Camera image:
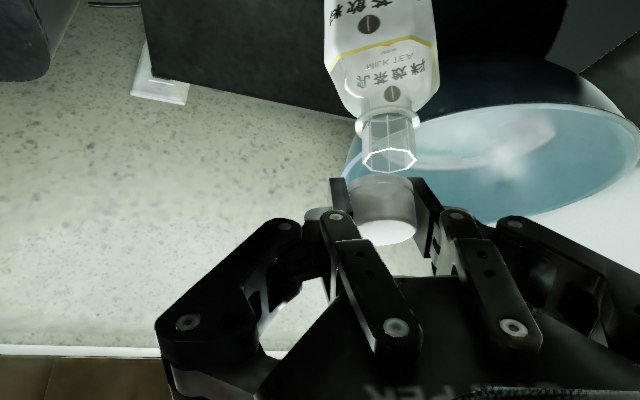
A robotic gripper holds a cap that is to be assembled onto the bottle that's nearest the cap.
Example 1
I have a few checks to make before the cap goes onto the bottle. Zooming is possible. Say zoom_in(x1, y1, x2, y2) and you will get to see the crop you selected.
zoom_in(290, 110, 440, 260)
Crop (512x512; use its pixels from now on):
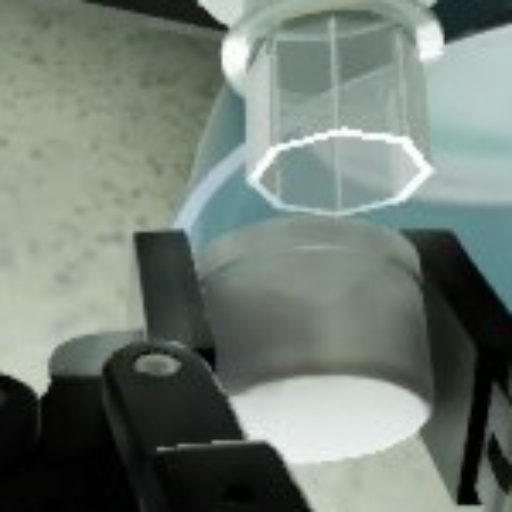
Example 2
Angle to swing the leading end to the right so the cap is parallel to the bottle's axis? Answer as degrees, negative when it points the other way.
3
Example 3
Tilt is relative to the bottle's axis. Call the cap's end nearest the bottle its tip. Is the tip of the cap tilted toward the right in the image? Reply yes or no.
no
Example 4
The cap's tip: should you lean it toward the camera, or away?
toward
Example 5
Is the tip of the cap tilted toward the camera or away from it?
away
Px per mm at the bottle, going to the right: 7.0
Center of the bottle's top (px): (339, 176)
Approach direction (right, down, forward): [0.03, -0.92, 0.39]
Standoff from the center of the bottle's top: 18.5 mm
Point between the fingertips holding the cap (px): (286, 293)
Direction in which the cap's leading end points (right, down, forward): [-0.01, -0.90, 0.45]
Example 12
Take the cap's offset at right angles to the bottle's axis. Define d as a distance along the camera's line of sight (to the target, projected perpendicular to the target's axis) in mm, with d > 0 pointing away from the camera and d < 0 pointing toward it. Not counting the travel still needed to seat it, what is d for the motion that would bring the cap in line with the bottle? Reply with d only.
7.4
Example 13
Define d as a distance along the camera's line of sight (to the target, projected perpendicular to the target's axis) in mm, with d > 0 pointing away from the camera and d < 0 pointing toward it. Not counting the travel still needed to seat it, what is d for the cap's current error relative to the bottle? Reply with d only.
-7.4
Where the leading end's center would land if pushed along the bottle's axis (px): (294, 153)
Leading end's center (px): (299, 272)
